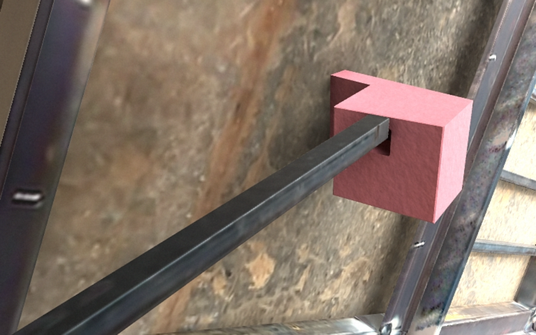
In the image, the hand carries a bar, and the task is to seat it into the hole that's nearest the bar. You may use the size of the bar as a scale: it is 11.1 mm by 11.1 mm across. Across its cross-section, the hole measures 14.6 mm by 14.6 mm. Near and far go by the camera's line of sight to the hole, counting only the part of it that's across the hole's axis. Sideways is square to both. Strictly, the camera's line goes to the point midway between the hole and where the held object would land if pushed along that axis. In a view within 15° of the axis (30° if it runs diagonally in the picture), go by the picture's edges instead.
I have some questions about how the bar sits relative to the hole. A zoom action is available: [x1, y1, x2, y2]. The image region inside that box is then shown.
[320, 80, 420, 180]
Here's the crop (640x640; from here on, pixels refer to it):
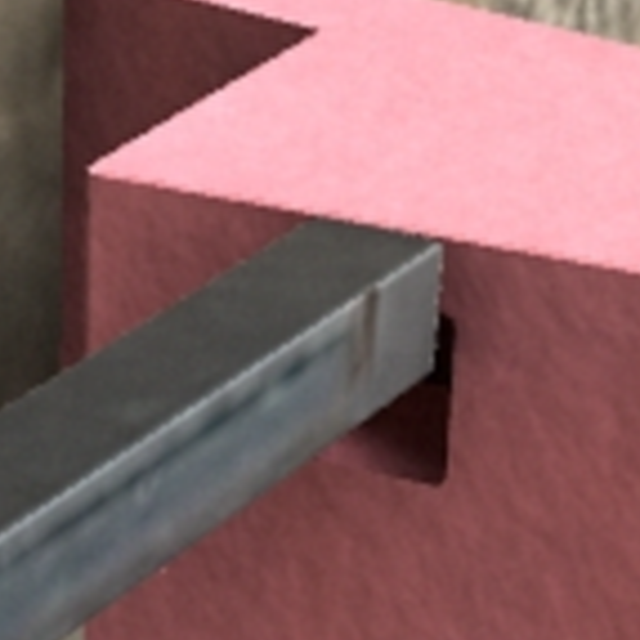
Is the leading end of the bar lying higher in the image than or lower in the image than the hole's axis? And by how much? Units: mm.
Higher, 5 mm
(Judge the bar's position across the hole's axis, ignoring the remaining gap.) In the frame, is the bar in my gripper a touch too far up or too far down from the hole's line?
up
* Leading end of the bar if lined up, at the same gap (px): [354, 392]
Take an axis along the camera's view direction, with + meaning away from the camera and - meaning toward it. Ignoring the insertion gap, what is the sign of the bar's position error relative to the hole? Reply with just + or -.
-
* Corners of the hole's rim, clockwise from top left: [283, 282], [456, 315], [445, 488], [277, 451]
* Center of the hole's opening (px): [364, 385]
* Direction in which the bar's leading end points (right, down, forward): [0.59, -0.35, 0.72]
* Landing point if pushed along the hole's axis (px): [384, 285]
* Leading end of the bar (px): [374, 292]
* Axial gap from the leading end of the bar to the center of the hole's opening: 2 mm
